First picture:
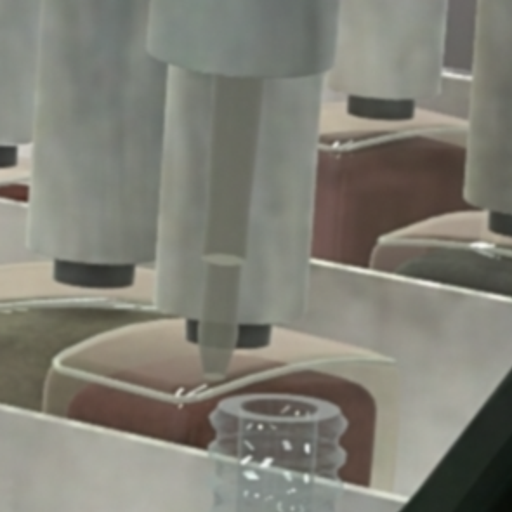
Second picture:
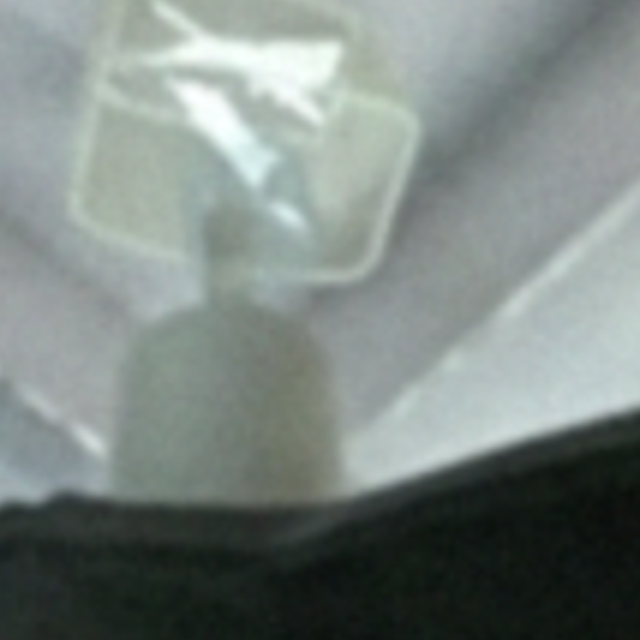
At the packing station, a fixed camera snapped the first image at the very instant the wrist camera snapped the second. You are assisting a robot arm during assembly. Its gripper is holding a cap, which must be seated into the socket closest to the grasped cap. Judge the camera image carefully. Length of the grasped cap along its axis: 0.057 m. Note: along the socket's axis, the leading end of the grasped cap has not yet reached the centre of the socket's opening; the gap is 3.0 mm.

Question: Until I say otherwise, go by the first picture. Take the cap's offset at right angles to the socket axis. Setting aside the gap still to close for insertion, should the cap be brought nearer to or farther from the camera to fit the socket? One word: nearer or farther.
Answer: farther
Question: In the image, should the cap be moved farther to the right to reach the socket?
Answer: Yes
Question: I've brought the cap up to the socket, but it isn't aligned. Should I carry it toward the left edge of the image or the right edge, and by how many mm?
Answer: The right edge, 5.5 mm
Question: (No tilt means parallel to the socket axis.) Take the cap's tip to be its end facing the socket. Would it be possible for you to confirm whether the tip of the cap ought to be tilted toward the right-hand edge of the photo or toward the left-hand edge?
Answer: It ought to be tilted toward the right-hand edge.
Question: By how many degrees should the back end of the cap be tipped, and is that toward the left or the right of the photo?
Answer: 2°, toward the left.
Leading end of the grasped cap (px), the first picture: (214, 376)
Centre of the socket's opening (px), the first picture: (279, 407)
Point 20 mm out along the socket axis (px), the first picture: (291, 171)
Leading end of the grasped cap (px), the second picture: (230, 209)
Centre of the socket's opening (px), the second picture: (253, 254)
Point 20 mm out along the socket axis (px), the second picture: (268, 379)
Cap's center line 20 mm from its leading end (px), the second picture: (227, 341)
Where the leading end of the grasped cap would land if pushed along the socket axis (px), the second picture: (228, 193)
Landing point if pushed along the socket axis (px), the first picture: (212, 411)
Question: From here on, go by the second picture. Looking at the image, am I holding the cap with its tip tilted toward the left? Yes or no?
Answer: No
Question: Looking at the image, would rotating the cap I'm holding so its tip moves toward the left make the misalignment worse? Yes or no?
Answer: No
